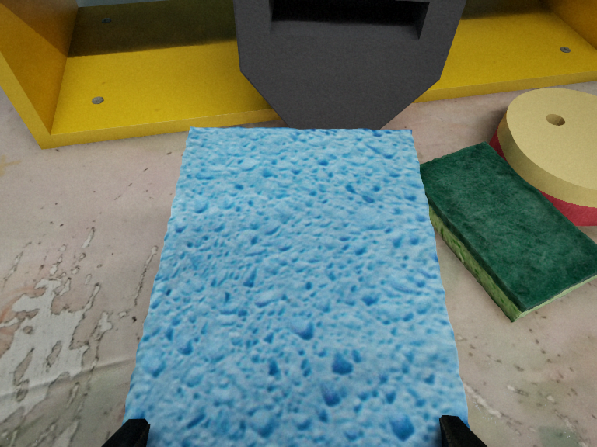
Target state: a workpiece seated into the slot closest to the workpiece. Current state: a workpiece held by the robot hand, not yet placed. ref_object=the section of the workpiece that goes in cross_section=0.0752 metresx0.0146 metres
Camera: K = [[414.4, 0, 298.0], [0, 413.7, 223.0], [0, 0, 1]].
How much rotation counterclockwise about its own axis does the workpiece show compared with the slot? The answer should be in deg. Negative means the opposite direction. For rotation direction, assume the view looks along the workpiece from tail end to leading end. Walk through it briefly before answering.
Across its leading end, its midline runs from (193, 140) to (407, 142)
Matched to the slot, that would run from (192, 138) to (406, 144)
So it's rolled about 1° counterclockwise
So: 1
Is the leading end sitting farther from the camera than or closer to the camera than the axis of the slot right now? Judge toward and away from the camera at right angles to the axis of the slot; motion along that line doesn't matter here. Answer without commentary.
closer
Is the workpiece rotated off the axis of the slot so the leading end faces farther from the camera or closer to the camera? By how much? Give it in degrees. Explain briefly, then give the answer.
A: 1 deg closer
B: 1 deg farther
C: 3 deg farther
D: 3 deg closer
If it were straight, the workpiece would be seen about 42° from end-on
It's seen about 45° from end-on
Its tail end leans 45 - 42 = 3° farther from the camera, so its leading end points closer to the camera
So: D
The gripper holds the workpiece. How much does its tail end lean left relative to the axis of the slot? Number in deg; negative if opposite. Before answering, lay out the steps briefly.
Leading end at (300, 141)
50 mm back along its center line: (298, 267)
If it were straight, that would be at (293, 263)
The difference has a component of 3.6 px right
At about 3.56 px/mm, that's 3.6 / 3.56 = 1.0 mm
Its tail end leans asin(1.0 / 50) = 1° that way, so its leading end points left
So: -1
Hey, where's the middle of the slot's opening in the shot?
(346, 18)
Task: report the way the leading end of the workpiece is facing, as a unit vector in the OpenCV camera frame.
[0.01, -0.83, 0.56]
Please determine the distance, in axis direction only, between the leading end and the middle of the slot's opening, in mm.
105.9 mm
